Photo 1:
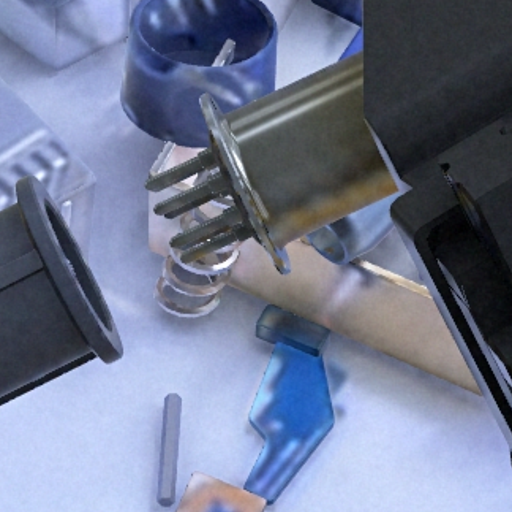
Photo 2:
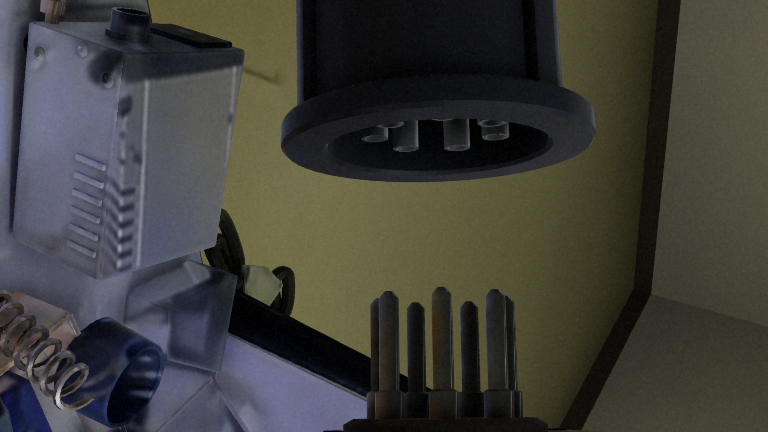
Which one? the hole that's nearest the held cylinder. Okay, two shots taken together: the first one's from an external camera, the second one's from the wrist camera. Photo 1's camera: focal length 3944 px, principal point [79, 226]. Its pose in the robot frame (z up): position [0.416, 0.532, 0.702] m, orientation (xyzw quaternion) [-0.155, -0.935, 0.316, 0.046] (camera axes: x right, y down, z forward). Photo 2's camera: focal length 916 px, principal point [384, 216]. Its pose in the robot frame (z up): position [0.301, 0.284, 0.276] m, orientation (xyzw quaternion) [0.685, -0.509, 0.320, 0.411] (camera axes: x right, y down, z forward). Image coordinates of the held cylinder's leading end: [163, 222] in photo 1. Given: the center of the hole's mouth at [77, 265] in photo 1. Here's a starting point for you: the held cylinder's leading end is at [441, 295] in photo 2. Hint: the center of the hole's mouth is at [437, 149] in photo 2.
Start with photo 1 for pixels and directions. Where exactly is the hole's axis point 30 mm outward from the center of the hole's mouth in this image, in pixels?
[261, 173]
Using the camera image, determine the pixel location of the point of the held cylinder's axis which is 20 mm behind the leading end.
[287, 164]
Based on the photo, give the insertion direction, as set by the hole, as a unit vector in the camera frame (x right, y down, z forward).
[-0.89, 0.45, 0.09]
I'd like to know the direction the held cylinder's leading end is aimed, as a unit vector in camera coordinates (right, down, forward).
[-0.90, 0.42, 0.11]
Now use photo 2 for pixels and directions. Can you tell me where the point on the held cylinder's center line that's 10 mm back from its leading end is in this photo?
[444, 404]
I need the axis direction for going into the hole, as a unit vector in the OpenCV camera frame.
[-0.02, -0.99, 0.17]
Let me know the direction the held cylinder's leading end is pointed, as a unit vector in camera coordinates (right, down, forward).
[-0.01, -0.98, 0.20]
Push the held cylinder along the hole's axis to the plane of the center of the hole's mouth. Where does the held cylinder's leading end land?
[437, 149]
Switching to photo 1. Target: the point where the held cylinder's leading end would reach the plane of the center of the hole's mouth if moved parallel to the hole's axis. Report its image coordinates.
[77, 265]
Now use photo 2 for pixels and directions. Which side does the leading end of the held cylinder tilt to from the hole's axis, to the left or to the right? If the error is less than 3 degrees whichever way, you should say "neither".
neither
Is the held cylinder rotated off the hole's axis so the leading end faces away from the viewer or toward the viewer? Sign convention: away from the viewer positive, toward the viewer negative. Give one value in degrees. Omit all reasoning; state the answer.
+2
